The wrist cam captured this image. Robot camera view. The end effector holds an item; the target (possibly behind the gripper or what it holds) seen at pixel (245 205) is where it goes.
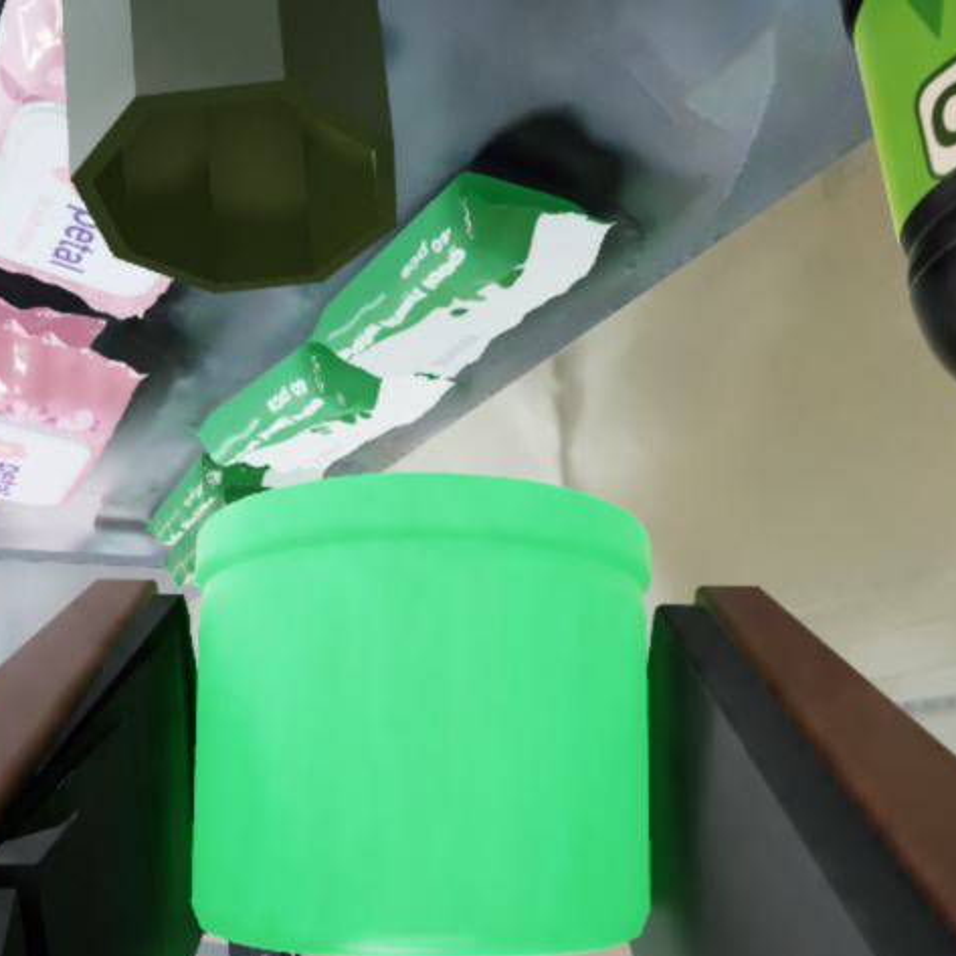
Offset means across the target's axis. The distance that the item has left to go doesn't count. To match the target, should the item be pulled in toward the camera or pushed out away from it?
Pushed out
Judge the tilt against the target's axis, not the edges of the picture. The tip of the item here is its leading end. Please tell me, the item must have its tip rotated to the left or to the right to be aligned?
To the left.
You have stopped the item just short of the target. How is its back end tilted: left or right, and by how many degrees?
Left, 7°
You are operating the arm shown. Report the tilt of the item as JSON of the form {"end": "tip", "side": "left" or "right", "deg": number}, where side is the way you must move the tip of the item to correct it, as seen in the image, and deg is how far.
{"end": "tip", "side": "left", "deg": 7}
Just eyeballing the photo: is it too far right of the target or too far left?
It's too far right.
